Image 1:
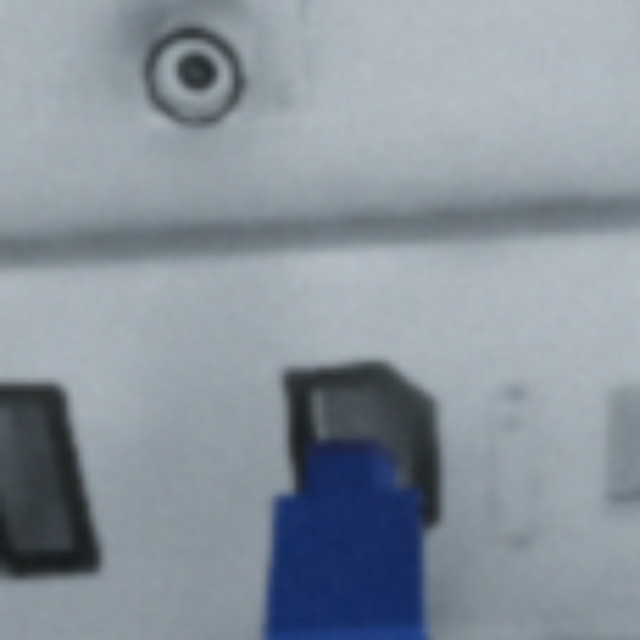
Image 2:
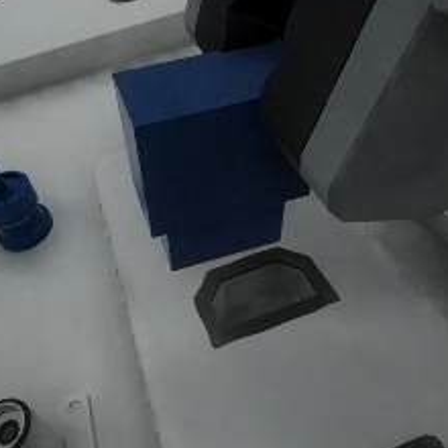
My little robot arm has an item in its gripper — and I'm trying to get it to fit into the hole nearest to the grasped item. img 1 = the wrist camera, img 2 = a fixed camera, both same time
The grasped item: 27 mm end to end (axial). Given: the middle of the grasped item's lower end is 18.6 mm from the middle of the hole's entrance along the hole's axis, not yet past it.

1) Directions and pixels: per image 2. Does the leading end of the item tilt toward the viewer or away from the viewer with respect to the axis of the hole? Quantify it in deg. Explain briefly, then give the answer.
If it were straight, the item would be seen about 40° from end-on
It's seen about 41° from end-on
Its back end leans 41 - 40 = 1° away from the viewer, so its leading end points toward the viewer
Final answer: 1 deg toward

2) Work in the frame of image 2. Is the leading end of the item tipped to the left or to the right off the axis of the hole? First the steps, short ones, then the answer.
Leading end at (218, 237)
20 mm back along its center line: (215, 128)
If it were straight, that would be at (201, 132)
The difference has a component of 15.0 px to the right
At about 8.27 px/mm, that's 15.0 / 8.27 = 1.8 mm
Its back end leans asin(1.8 / 20) = 5° that way, so its leading end points to the left
Final answer: left

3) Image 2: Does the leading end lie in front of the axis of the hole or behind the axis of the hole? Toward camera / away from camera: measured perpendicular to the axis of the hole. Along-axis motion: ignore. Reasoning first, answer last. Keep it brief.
Image 2: leading end at (218, 237), hole at (259, 289)
Image 1: leading end at (357, 512), hole at (364, 464)
Let g be the gap along the axis, d the offset away from image 2's camera, and s the offset to the right in image 2
s ≈ -5.9 mm
In image 2 it looks 8.1 mm out along the axis: 0.53 g + 0.84 d + 0.06 s = 8.1
In image 1 it looks -0.5 mm across the axis (right is positive): 0.98 d - 0.21 s = -0.5
Solving: g = 18.8 mm, d = -1.8 mm
Final answer: in front
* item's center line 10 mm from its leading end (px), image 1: (357, 584)
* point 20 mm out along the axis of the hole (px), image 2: (254, 218)
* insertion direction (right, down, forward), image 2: [0.16, 0.69, 0.71]
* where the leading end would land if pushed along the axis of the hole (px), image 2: (228, 301)
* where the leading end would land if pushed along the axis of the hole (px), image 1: (361, 414)

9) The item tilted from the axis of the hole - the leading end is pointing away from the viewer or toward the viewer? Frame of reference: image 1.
toward

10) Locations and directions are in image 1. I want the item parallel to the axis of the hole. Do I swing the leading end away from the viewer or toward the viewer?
away
